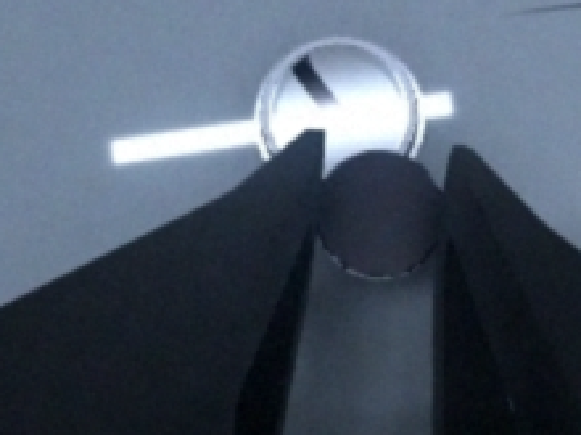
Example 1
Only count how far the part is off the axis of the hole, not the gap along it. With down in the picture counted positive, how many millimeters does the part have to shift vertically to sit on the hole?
-17.5 mm
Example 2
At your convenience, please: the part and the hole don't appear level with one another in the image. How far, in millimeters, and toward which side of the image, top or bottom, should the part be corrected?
Toward the top, 17.5 mm
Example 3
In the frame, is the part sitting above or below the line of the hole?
Below
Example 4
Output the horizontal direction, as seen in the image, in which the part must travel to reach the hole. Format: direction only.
left
